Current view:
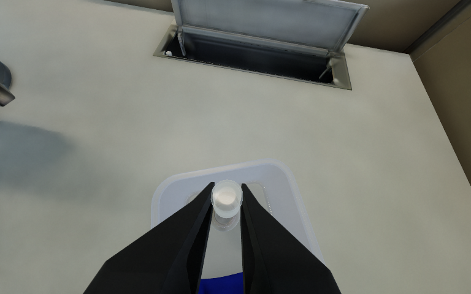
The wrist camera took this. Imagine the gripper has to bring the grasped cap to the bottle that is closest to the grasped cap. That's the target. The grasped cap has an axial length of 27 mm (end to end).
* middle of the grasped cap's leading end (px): (226, 203)
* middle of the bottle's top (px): (223, 214)
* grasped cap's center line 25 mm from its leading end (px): (227, 195)
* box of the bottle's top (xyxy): [215, 205, 232, 223]
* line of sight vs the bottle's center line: 2°
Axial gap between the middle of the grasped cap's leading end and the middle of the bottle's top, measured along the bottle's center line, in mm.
Can't tell exactly when looking along the axis: roughly 0 to 13 mm. A look from the side would settle it.
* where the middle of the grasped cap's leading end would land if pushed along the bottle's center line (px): (226, 203)
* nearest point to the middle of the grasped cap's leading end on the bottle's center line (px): (223, 214)
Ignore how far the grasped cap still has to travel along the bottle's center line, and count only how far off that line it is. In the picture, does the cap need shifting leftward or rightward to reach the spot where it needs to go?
It needs shifting leftward.
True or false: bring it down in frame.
True
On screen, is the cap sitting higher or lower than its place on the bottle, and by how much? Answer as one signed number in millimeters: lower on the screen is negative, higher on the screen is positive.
+8 mm
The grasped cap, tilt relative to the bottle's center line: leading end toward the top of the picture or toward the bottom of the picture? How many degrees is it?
down, 9°
